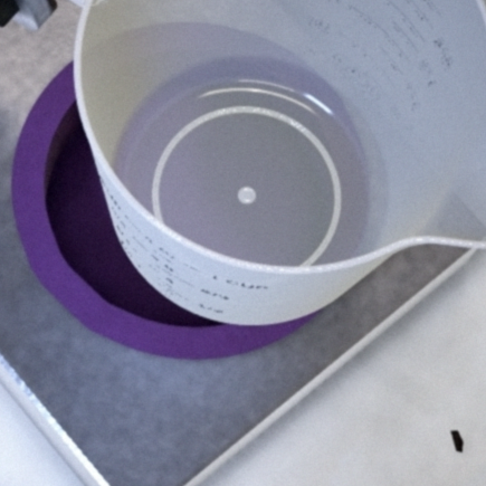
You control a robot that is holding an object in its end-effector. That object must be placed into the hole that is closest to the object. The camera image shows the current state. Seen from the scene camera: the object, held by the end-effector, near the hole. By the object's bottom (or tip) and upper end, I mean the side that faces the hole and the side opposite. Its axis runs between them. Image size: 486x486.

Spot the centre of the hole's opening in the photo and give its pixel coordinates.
(191, 184)

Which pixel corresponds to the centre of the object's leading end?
(246, 196)

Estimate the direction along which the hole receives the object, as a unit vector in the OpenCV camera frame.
[-0.05, 0.29, 0.96]

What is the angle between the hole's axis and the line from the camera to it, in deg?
21.2 deg

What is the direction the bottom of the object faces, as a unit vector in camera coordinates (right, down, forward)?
[-0.02, 0.23, 0.97]

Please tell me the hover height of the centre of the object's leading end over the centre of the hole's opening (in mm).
5.7 mm

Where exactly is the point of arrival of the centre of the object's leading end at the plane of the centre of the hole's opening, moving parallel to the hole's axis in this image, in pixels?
(243, 204)

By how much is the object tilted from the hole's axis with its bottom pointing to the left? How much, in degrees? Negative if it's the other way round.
-0.5

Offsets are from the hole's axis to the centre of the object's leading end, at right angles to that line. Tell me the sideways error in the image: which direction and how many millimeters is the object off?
Right, 14.0 mm

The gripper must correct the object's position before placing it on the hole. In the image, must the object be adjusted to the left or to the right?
To the left

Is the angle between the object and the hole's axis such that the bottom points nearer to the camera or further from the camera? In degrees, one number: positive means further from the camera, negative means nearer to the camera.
3.4

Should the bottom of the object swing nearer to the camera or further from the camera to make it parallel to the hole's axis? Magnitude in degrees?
nearer, 3.4 deg

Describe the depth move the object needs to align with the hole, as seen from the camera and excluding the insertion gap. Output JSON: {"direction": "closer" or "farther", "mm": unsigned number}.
{"direction": "farther", "mm": 1.4}

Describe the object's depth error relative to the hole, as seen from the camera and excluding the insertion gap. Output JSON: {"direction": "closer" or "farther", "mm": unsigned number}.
{"direction": "closer", "mm": 1.4}

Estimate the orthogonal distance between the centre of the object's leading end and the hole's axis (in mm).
14.1 mm
